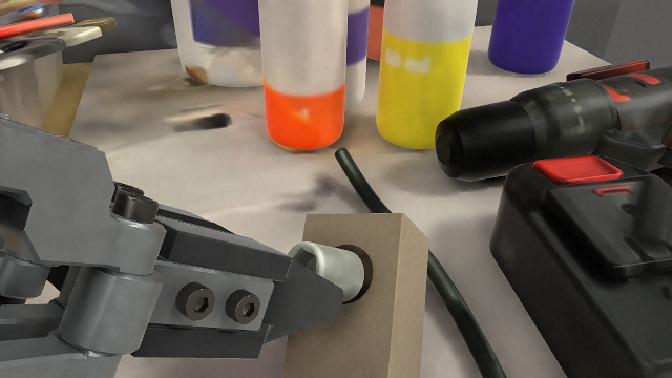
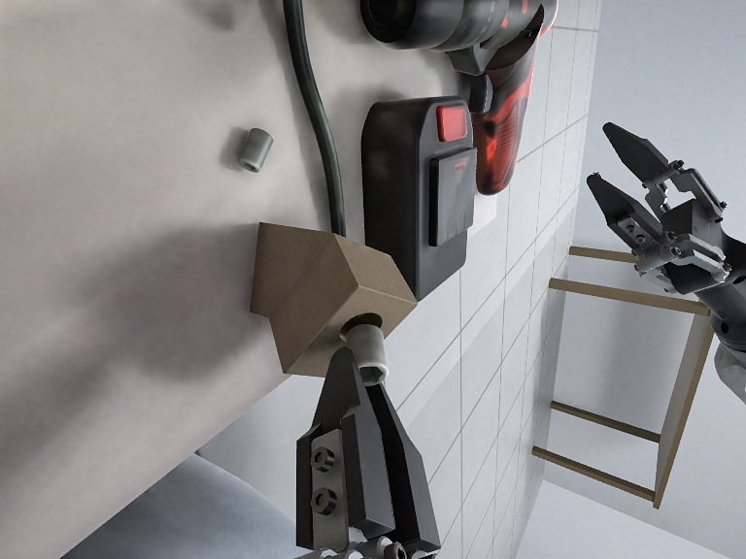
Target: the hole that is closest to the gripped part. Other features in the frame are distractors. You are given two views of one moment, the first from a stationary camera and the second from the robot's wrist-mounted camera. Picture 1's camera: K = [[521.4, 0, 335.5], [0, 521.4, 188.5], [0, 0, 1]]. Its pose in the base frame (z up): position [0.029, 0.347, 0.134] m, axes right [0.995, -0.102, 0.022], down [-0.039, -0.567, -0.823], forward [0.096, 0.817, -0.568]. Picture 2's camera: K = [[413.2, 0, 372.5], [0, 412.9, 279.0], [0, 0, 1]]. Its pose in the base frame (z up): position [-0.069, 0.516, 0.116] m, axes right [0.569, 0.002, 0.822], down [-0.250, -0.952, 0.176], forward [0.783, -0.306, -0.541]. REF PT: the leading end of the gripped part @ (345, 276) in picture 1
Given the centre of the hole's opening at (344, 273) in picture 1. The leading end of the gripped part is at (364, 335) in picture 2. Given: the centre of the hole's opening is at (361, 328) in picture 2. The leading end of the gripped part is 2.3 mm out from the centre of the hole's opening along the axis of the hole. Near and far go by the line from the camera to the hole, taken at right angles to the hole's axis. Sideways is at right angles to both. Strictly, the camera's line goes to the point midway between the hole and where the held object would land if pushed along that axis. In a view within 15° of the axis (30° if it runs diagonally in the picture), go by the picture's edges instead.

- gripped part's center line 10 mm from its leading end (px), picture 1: (321, 272)
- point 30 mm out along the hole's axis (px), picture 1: (293, 246)
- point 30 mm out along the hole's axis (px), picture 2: (392, 398)
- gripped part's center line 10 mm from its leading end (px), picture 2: (366, 357)
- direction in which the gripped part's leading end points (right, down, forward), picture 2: [-0.09, -0.67, 0.73]
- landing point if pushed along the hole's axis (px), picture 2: (362, 330)
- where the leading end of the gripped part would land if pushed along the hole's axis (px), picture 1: (348, 277)
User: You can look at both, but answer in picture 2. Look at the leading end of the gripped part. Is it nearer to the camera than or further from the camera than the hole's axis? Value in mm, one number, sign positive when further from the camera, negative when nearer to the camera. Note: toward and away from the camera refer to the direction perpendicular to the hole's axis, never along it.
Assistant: 1.7
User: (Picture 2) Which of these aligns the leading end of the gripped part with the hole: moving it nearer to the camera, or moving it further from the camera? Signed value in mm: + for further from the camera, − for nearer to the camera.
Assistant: -1.7
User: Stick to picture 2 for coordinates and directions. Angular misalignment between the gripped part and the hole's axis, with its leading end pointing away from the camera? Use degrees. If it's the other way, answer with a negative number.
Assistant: 8
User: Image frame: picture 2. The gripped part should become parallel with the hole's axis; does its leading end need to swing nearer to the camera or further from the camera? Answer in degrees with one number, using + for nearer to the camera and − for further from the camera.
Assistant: 8
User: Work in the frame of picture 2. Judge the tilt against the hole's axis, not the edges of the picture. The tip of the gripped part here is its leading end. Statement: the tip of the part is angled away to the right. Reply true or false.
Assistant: true
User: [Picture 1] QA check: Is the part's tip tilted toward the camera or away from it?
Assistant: The tip is tilted 11° toward the camera.
